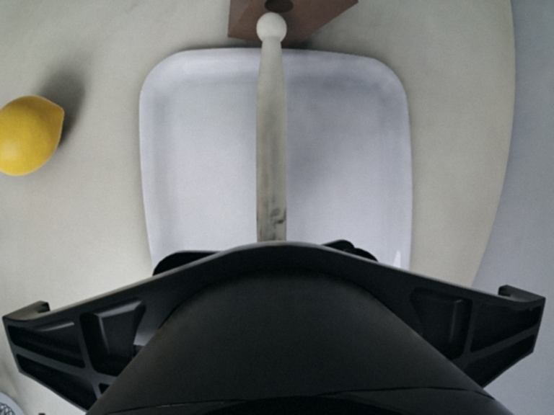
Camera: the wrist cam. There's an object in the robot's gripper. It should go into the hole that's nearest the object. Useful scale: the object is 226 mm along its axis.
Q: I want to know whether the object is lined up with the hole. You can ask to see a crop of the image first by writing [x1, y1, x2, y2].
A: [200, 0, 320, 120]
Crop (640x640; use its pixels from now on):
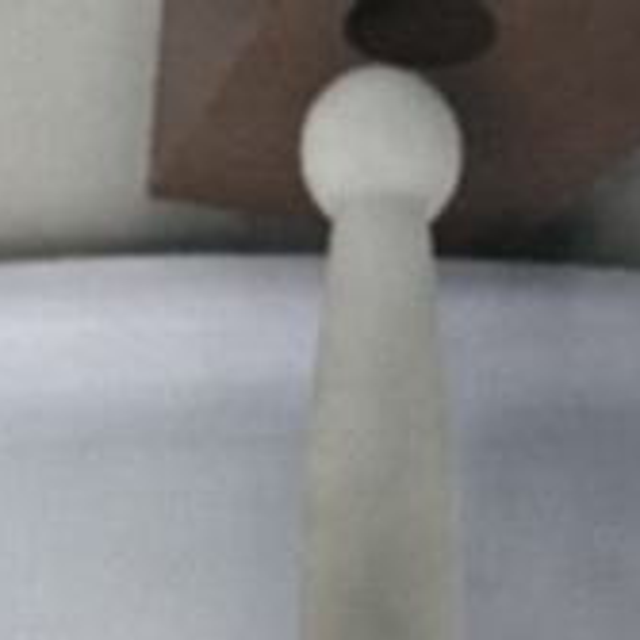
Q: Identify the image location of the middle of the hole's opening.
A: (420, 29)
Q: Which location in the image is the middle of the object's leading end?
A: (381, 75)
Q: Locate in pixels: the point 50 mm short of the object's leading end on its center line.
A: (380, 537)
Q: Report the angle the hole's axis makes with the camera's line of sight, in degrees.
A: 54°
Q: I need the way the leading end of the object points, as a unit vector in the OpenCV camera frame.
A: [0.00, -0.99, -0.12]
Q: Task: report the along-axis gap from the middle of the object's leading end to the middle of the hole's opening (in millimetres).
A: 9 mm
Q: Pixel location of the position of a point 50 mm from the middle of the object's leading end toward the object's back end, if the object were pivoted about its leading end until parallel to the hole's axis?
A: (375, 537)
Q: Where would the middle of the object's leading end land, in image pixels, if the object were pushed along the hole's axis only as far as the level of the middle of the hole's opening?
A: (382, 7)
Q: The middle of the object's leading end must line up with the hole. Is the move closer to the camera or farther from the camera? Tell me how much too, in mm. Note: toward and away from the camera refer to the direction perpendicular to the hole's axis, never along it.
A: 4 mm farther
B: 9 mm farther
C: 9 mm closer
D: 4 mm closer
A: A
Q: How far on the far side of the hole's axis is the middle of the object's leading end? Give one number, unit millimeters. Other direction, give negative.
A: -4
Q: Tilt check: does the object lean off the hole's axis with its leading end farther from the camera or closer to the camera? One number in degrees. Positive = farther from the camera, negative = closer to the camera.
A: 0
